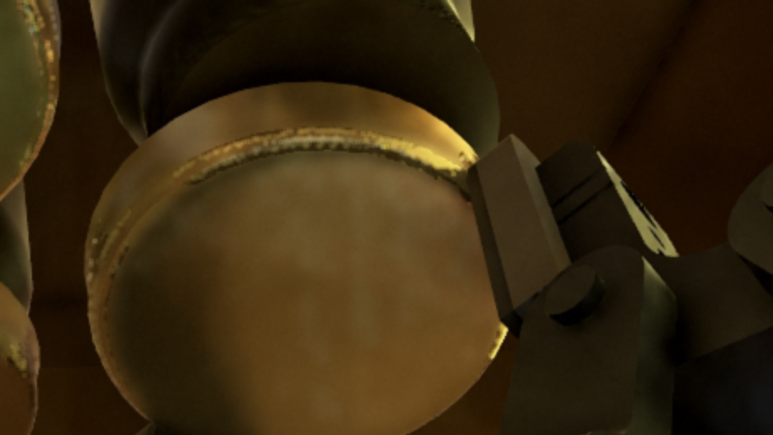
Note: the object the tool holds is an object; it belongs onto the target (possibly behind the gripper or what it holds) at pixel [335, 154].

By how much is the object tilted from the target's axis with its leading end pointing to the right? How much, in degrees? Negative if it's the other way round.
4
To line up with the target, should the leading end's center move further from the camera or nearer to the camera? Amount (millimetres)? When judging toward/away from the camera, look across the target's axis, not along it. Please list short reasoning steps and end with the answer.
Leading end at (304, 265), target at (335, 154)
Gap along the axis ≈ 8.2 mm
Pushed straight on, it lands at (290, 223)
Its miss has a component of 50.6 px further from the camera
Scale that way ≈ 6.05 px/mm
Offset = 50.6 / 6.05 = 8.4 mm
Answer: 8.4 mm nearer
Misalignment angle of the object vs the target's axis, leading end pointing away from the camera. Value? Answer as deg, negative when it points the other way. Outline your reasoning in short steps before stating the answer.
Leading end at (304, 265)
10 mm back along its center line: (314, 316)
If it were straight, that would be at (323, 322)
The difference has a component of 8.0 px nearer to the camera
At about 5.77 px/mm, that's 8.0 / 5.77 = 1.4 mm
Its back end leans asin(1.4 / 10) = 8° that way, so its leading end points further from the camera
Answer: 8
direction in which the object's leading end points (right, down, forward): [-0.24, -0.62, 0.75]
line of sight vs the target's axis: 40 degrees
